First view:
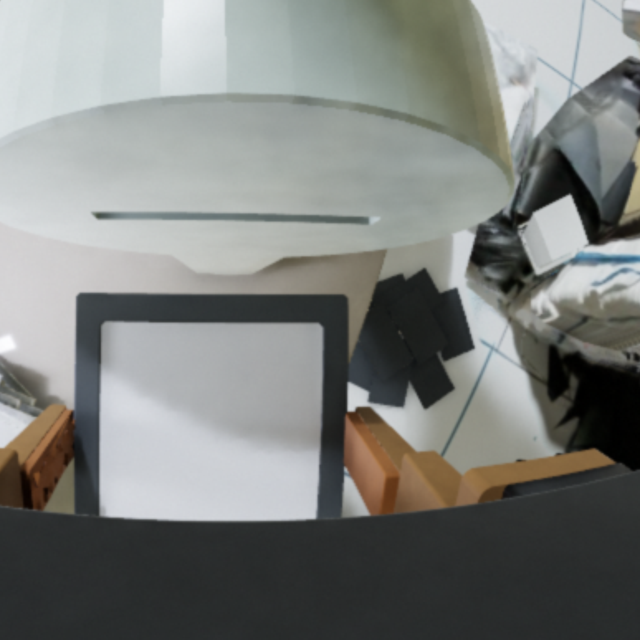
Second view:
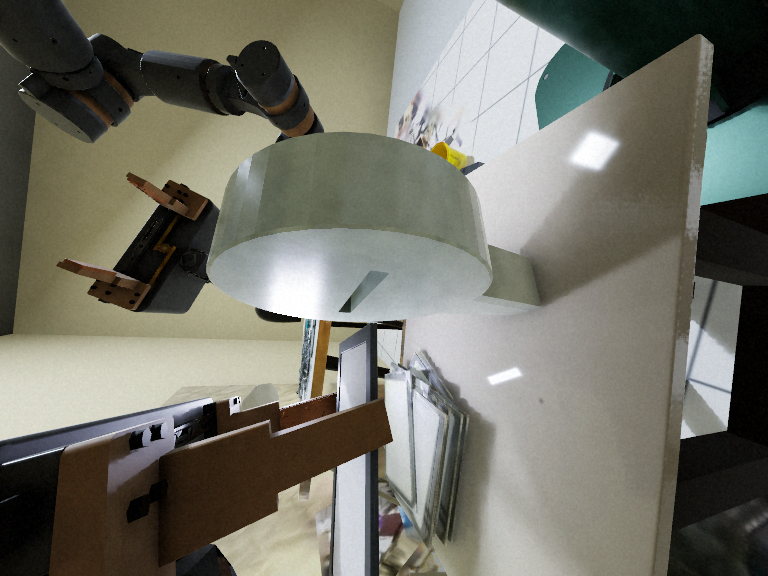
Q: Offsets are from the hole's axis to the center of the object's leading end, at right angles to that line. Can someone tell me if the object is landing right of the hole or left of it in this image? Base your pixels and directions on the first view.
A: It's landing left of it.
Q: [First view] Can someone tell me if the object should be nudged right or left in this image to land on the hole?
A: It should be nudged right.
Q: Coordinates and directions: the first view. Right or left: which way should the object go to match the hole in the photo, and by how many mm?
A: Right, 5.7 mm
